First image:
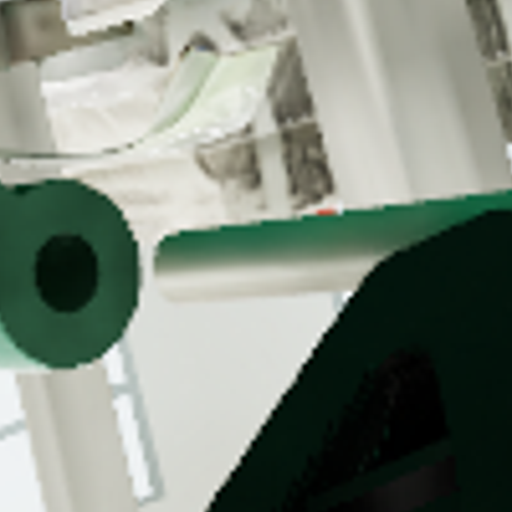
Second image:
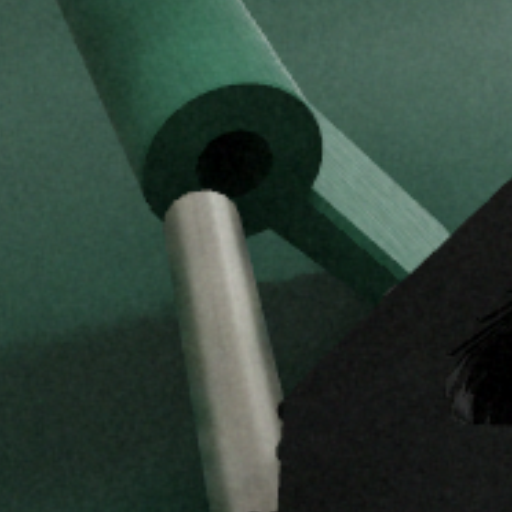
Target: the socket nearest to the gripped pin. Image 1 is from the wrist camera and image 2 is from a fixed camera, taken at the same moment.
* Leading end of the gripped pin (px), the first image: x=174, y=268
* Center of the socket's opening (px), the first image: x=67, y=272
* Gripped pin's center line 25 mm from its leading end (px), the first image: x=376, y=247
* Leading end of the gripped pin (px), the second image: x=200, y=218
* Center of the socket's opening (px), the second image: x=234, y=164
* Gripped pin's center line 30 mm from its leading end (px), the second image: x=251, y=467
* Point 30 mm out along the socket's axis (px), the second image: x=349, y=375
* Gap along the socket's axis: 9.4 mm
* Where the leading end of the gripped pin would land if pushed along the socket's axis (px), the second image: x=171, y=159
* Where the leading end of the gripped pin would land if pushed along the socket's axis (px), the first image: x=120, y=273

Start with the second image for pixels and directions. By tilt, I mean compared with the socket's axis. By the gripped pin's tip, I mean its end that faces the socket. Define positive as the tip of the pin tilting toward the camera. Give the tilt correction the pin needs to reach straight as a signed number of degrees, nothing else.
4

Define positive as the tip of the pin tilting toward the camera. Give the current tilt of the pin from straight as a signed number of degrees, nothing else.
-4

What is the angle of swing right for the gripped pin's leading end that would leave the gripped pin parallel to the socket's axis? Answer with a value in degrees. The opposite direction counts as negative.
-8

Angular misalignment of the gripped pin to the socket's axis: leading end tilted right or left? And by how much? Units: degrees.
Right, 8 deg

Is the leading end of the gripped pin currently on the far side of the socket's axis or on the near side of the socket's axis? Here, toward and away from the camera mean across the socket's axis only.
Near side

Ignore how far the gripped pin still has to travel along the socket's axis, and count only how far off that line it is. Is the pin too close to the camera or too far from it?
Too close

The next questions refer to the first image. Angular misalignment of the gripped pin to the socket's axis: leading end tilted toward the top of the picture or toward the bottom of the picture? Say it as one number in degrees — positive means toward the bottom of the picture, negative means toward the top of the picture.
1

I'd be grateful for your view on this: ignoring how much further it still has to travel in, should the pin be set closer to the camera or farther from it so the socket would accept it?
closer

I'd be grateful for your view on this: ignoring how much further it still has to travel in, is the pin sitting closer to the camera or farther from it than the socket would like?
farther
